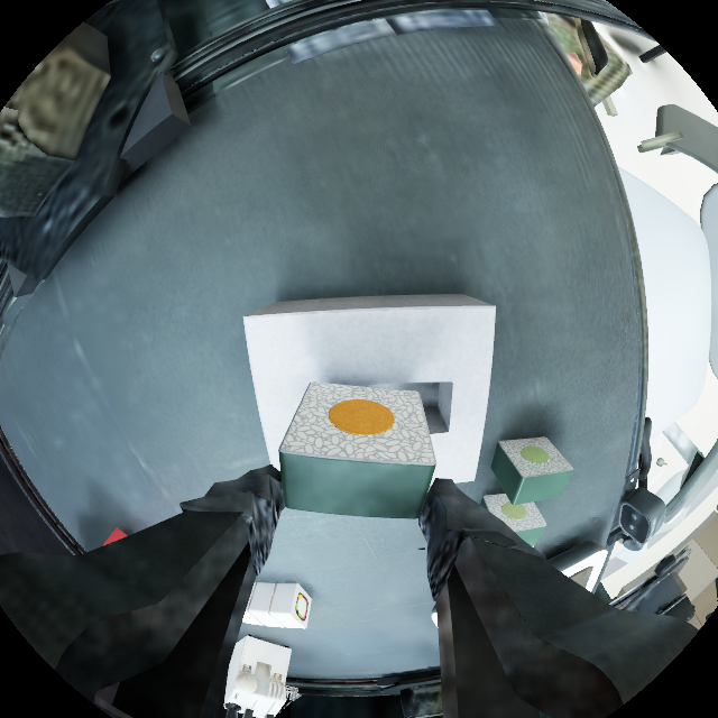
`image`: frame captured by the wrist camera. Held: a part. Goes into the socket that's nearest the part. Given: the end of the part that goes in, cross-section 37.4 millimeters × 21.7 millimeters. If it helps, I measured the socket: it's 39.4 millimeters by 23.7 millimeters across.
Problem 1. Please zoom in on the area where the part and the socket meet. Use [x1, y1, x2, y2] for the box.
[230, 280, 530, 580]
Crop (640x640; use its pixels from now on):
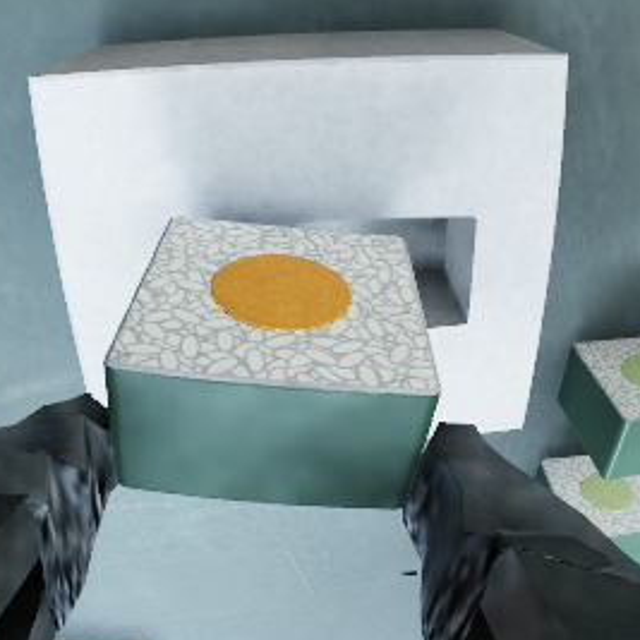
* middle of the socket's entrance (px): (368, 278)
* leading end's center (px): (282, 281)
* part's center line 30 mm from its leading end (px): (272, 407)
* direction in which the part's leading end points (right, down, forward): [0.05, -0.37, 0.93]
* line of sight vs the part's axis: 32°
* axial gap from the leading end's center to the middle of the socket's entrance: 11.2 mm
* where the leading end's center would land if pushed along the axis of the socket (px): (283, 251)

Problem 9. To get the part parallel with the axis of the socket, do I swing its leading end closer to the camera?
no

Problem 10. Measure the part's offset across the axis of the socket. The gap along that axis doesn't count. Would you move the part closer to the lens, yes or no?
No

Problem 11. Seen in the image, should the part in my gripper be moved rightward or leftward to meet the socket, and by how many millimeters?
Rightward, 14.9 mm

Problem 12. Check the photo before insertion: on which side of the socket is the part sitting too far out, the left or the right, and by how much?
The left, 14.9 mm

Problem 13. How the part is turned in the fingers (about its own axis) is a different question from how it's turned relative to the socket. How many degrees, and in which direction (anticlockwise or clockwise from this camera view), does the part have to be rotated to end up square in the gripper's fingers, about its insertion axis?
2°, clockwise

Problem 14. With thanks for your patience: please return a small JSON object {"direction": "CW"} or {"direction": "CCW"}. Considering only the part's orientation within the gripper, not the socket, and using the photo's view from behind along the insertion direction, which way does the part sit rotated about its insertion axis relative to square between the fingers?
{"direction": "CCW"}

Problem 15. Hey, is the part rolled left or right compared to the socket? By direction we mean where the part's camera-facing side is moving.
right
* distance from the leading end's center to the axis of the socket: 16.6 mm
